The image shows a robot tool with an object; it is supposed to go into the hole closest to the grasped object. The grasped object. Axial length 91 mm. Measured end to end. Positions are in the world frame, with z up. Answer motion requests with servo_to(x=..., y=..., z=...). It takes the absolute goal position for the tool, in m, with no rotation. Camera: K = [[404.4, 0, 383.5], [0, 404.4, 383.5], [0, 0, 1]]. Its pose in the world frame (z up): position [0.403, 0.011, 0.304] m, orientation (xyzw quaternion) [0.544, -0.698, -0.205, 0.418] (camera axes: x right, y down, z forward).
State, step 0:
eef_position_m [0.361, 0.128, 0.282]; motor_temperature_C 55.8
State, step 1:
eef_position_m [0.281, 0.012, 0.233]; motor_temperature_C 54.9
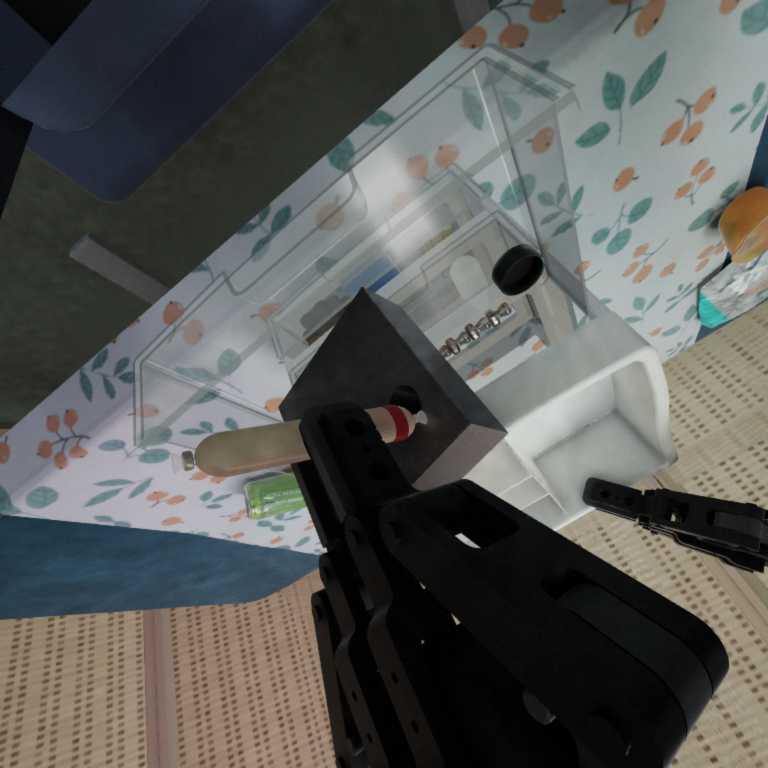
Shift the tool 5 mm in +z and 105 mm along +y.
servo_to(x=0.281, y=0.117, z=0.238)
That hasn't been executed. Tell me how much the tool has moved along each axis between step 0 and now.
[-0.080, -0.116, -0.049]
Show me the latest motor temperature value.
54.9 C
